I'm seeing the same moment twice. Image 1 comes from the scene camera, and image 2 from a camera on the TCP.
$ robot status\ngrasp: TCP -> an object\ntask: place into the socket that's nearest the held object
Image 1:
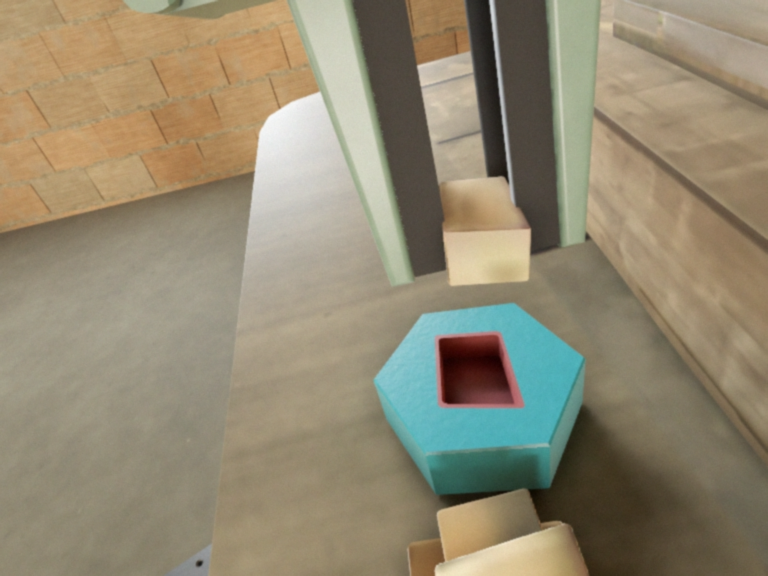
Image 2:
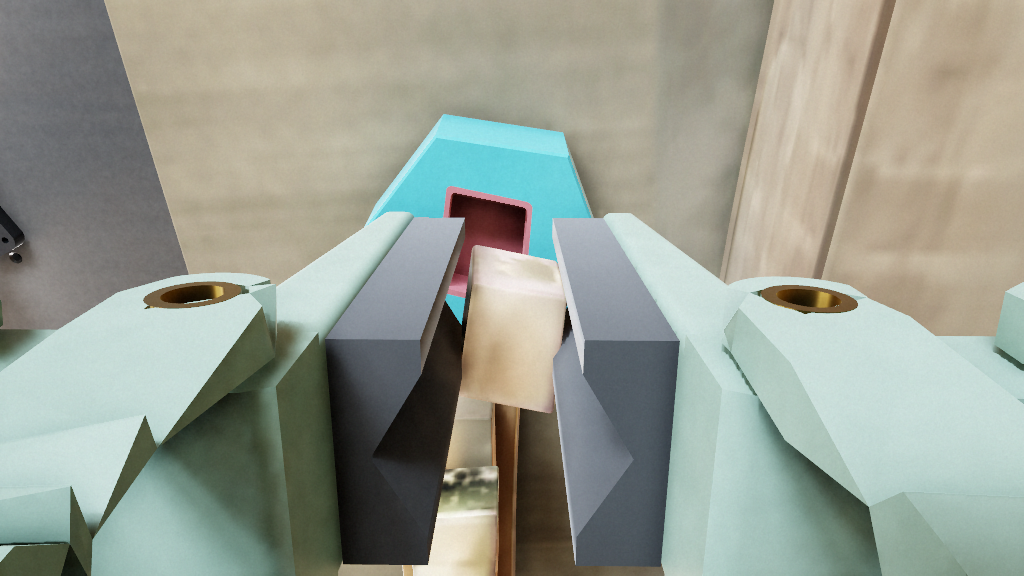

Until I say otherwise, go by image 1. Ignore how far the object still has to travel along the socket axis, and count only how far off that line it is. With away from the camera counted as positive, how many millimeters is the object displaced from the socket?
4.0 mm
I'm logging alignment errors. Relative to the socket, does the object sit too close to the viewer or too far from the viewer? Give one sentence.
It sits too far from the viewer.
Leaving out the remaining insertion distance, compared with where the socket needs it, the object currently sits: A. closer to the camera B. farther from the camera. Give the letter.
B
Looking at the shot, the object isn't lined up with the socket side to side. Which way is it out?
Right
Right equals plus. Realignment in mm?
-4.3 mm
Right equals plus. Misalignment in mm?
4.3 mm
